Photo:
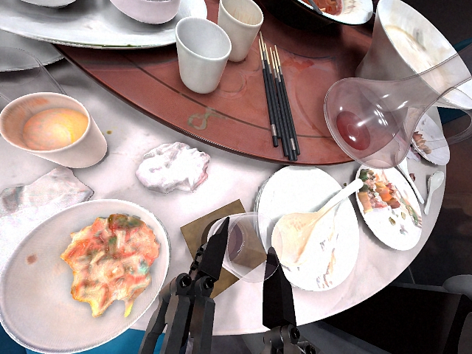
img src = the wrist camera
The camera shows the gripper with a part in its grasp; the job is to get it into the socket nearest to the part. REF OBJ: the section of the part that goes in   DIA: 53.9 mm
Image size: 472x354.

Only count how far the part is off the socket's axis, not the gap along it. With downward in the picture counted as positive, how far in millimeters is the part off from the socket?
-2.6 mm
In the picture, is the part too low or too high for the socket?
It's too high in the picture.
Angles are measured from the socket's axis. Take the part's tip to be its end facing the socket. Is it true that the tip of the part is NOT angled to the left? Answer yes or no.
no
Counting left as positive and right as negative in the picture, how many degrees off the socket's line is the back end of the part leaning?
-6°
